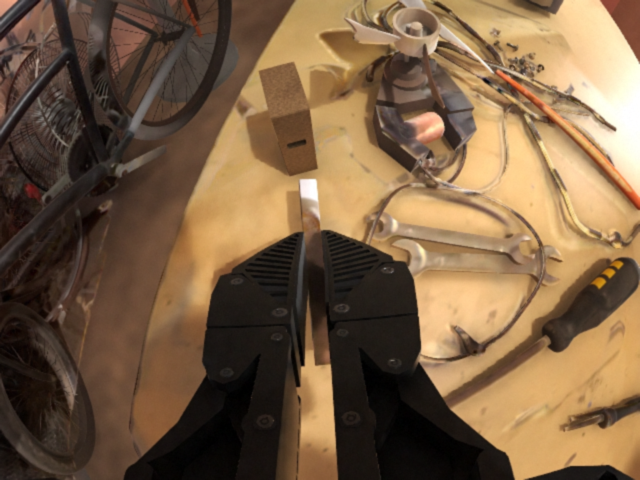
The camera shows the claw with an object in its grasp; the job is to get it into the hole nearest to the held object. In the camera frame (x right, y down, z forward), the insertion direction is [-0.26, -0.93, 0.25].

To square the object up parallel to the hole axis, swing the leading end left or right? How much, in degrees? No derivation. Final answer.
left, 10°
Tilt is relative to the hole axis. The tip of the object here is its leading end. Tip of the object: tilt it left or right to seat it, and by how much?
Left by 10°
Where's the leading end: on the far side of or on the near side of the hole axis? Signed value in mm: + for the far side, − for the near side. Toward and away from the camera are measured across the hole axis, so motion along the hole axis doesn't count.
6.3
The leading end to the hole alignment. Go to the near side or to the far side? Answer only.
near side
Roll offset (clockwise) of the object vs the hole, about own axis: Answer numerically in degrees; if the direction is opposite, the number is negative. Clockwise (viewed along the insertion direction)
10
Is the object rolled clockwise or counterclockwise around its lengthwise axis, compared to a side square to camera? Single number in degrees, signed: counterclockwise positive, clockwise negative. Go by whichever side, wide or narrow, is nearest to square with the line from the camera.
-7
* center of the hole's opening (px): (296, 144)
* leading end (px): (307, 180)
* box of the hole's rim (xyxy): [286, 139, 306, 149]
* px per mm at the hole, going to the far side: 0.9
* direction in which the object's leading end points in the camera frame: [-0.09, -0.97, 0.24]
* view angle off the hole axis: 58°
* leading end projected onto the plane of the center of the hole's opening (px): (298, 149)
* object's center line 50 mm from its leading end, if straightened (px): (332, 269)
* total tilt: 10°
